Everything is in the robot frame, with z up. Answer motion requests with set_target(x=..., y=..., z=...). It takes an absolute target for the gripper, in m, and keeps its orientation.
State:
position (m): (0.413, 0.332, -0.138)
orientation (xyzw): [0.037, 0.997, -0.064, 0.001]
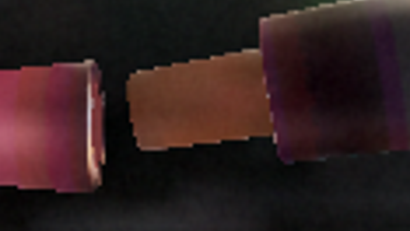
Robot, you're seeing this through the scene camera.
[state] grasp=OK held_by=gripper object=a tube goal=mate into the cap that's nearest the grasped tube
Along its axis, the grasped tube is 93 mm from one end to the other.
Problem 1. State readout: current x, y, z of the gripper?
(0.413, 0.332, -0.138)
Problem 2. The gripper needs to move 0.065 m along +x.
set_target(x=0.478, y=0.332, z=-0.138)
